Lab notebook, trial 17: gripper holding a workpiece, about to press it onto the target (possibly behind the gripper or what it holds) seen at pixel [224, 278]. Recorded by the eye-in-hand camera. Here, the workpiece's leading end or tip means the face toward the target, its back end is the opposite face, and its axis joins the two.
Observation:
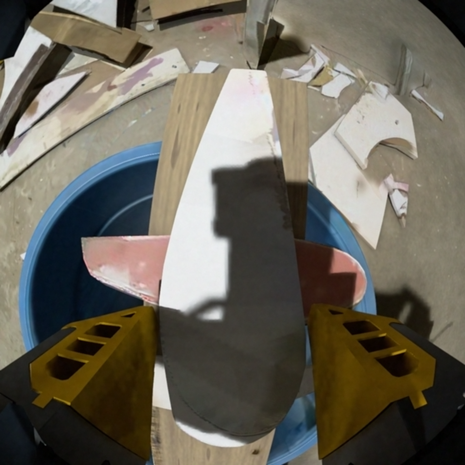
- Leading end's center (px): (236, 307)
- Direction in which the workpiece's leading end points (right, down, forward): [0.01, -0.10, 0.99]
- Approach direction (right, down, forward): [-0.04, 0.06, 1.00]
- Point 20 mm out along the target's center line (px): (224, 284)
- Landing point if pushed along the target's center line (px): (231, 288)
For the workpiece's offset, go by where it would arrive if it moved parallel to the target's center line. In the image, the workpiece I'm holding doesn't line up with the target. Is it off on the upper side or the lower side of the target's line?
lower
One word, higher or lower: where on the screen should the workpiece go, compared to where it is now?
higher
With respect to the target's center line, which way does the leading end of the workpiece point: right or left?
Right
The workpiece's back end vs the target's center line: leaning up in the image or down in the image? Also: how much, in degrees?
Down, 9°
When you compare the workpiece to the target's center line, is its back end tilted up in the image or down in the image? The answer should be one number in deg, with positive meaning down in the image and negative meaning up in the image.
+9
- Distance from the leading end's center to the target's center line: 7 mm
